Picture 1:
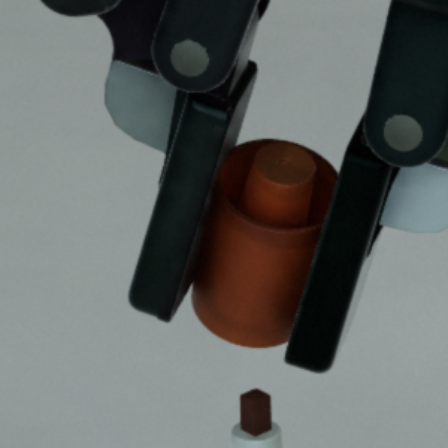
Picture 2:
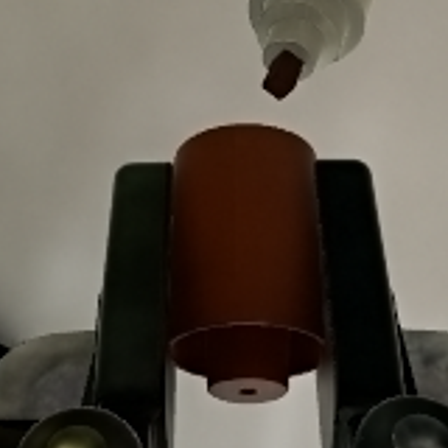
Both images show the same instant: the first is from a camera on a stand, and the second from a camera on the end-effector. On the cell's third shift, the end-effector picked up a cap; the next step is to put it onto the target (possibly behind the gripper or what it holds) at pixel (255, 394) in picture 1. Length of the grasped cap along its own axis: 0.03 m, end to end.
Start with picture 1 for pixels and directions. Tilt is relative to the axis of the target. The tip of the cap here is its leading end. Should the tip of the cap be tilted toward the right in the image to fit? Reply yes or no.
yes

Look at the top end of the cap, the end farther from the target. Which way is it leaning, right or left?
Right

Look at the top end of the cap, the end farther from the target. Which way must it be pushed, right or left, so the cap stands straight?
Left

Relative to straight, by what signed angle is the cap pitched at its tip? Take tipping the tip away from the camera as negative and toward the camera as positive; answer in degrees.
-20°

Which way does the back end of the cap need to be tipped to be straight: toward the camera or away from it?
The back end needs to be tipped away from the camera.

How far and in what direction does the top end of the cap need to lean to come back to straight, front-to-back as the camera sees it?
20° away from the camera
